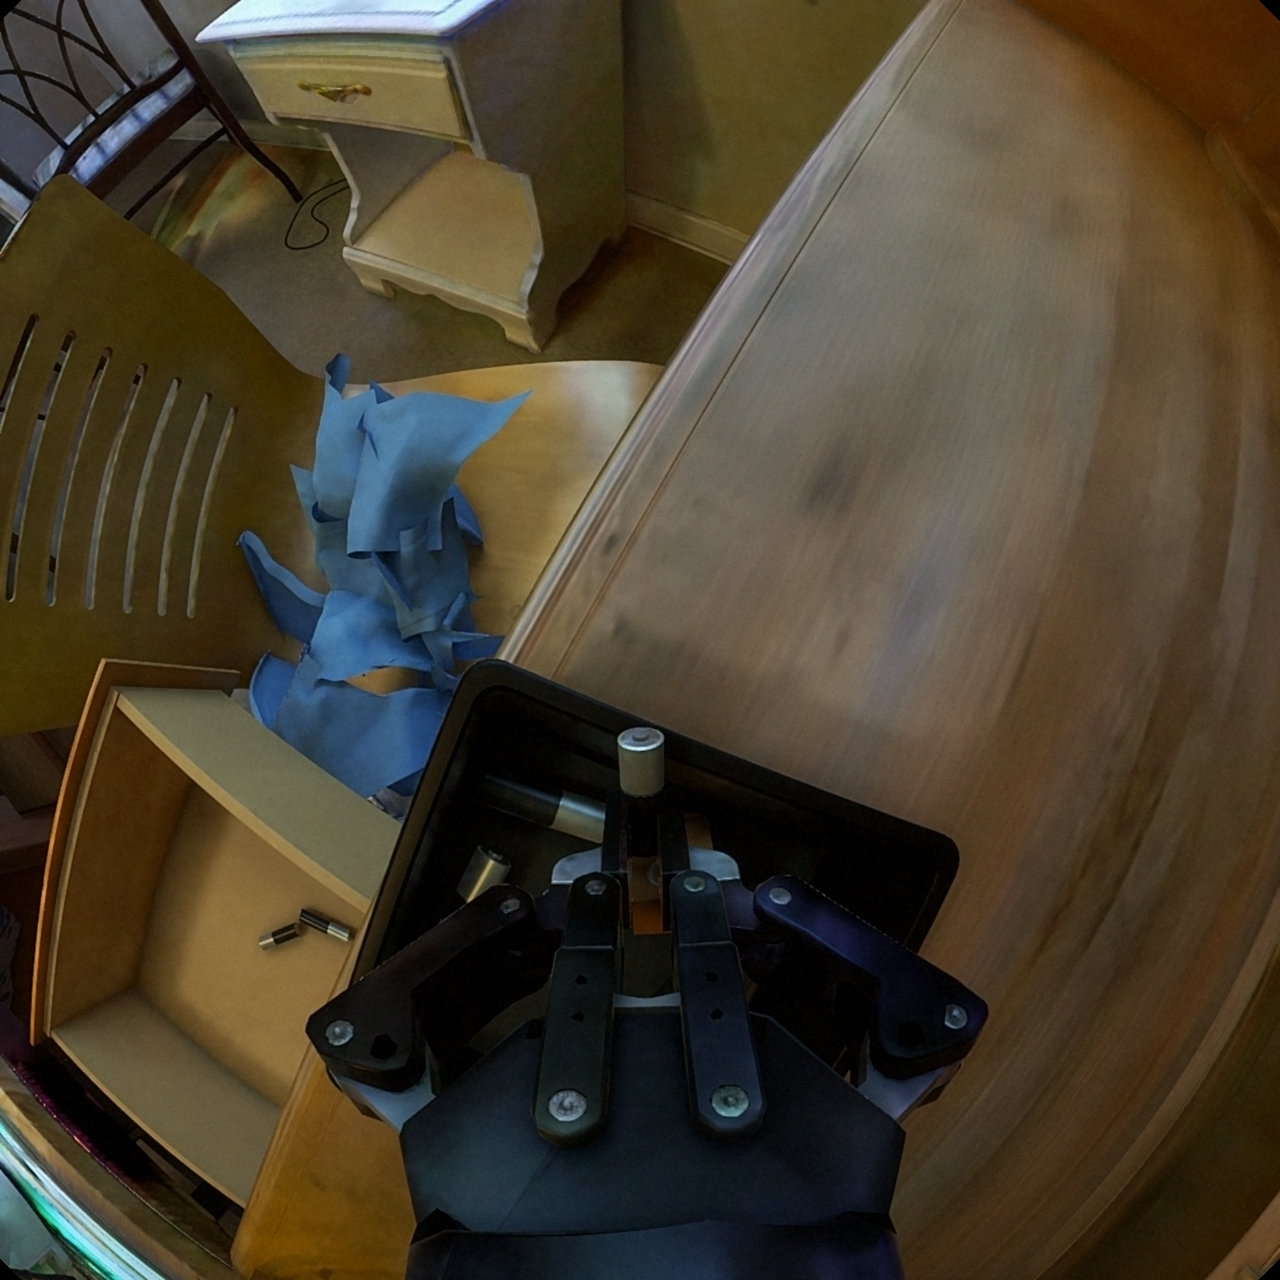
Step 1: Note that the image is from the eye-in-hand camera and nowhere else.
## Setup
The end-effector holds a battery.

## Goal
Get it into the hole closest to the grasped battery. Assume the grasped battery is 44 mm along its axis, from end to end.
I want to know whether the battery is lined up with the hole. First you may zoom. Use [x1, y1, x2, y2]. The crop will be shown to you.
[560, 750, 760, 950]
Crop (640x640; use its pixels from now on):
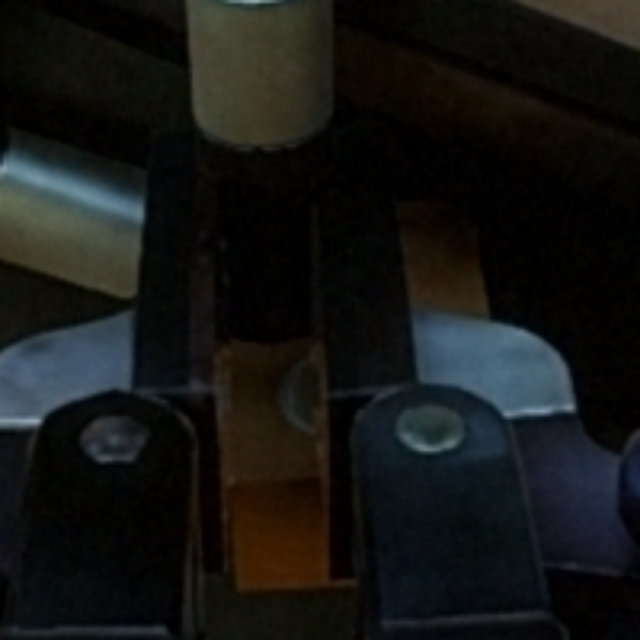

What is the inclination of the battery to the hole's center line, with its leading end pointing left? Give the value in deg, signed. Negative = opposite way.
0

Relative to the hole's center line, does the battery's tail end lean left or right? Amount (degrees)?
0°

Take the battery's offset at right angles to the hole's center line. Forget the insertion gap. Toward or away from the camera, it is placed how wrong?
Too far away from the camera

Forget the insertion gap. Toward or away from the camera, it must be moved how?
Toward the camera

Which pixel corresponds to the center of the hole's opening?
(361, 392)

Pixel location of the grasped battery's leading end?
(271, 311)

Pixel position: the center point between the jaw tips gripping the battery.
(267, 212)

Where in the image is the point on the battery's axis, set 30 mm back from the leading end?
(262, 77)

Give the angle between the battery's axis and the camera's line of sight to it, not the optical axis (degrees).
41°

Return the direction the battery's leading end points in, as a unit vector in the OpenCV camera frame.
[0.03, 0.87, 0.49]

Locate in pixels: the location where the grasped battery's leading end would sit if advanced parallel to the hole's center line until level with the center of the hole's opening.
(274, 376)

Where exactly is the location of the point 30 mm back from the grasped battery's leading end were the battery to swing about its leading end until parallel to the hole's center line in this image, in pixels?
(262, 79)
